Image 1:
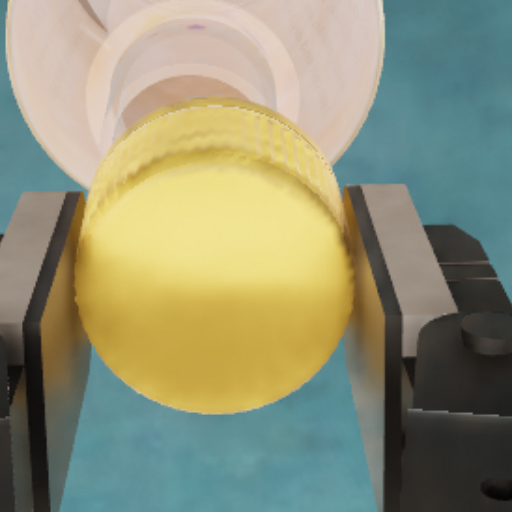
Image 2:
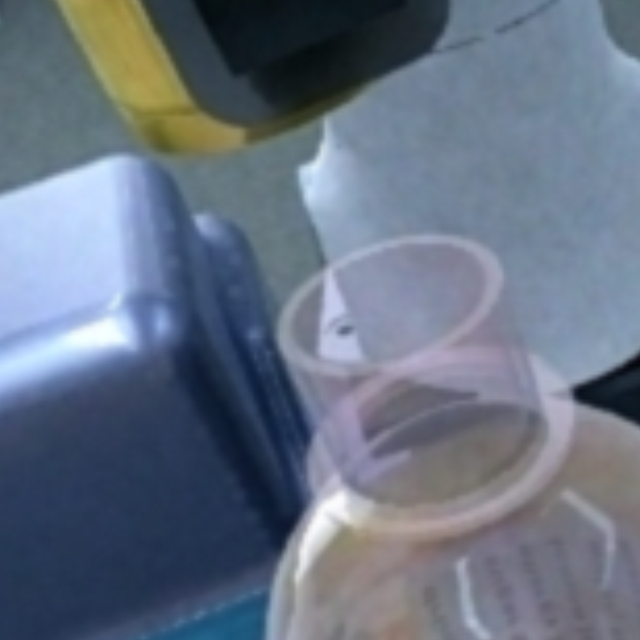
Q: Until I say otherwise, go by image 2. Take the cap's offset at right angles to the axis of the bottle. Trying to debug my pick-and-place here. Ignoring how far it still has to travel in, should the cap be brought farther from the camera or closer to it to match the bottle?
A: Closer
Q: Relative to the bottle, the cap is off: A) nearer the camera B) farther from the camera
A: B
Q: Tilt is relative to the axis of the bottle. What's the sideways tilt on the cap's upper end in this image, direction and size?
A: Left, 4°
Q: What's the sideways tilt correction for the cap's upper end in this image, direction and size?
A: Right, 4°
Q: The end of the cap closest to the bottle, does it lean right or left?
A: It leans right.
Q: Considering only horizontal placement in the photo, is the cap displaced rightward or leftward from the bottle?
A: It's displaced leftward.
